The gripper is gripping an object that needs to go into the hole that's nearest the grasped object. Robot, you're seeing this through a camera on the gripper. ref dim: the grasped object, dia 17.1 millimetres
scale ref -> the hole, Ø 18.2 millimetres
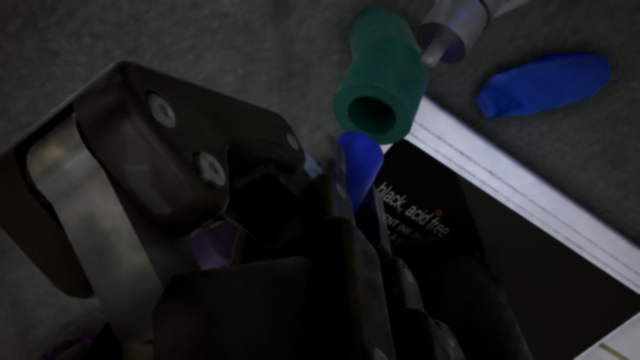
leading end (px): (358, 151)
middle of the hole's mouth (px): (371, 115)
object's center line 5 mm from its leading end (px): (353, 161)
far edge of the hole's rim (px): (364, 131)
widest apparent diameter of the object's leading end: 53 px
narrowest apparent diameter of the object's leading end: 37 px
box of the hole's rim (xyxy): [347, 96, 396, 134]
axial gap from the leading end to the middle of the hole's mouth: 25.1 mm
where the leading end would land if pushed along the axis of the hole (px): (380, 100)
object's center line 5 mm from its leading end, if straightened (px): (354, 162)
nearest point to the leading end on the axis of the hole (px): (350, 166)

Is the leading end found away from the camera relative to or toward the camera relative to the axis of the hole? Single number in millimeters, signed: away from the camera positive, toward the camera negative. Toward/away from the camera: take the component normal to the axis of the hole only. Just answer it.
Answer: -8.7

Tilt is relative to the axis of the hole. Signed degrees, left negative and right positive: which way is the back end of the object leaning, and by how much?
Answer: -4.8°

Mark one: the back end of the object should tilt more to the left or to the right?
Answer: right

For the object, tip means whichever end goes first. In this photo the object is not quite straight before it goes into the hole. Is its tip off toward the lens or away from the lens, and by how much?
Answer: Away from the lens, 4.4°

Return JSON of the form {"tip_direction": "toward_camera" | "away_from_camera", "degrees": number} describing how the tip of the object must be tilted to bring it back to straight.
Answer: {"tip_direction": "toward_camera", "degrees": 4.4}
